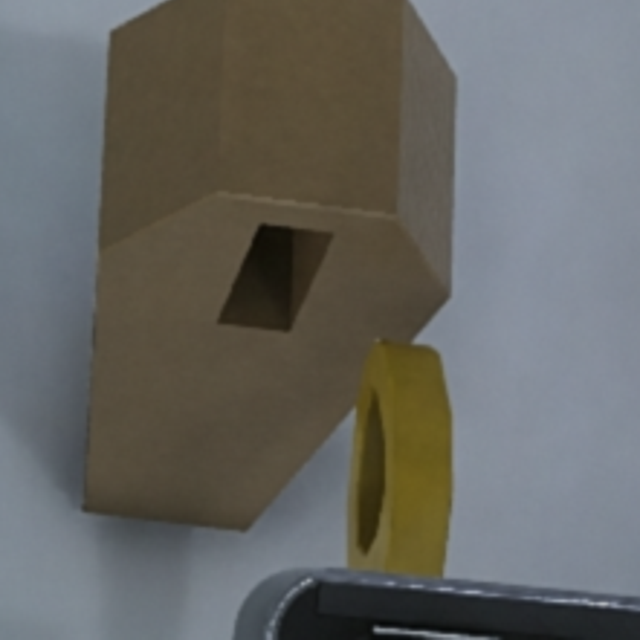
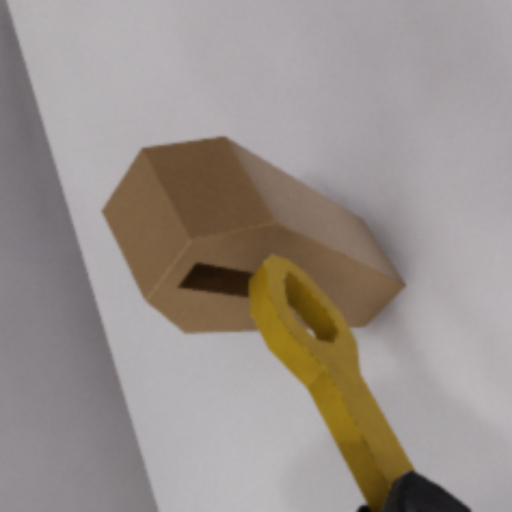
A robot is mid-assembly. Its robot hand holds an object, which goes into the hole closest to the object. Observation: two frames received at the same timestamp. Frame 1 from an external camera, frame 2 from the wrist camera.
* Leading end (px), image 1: (398, 352)
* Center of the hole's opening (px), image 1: (274, 278)
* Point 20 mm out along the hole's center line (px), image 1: (269, 408)
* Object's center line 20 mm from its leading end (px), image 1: (399, 479)
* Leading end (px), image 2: (272, 266)
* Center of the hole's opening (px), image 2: (228, 281)
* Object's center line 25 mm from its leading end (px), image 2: (308, 333)
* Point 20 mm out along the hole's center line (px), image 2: (256, 333)
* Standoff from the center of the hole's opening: 9.8 mm
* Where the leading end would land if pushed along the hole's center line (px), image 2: (257, 240)
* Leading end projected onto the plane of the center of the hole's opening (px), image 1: (400, 289)
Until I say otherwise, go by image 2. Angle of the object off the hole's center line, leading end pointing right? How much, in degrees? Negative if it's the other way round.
+1
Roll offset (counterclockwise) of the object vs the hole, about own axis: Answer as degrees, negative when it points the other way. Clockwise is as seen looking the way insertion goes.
-1
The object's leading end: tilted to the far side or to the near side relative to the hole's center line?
Far side
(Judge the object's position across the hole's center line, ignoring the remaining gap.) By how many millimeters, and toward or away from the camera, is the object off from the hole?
11.3 mm toward the camera.
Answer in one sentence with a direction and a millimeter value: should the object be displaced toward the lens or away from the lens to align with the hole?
It should be displaced 11.3 mm away from the lens.
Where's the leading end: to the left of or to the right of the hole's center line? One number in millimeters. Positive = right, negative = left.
+13.3
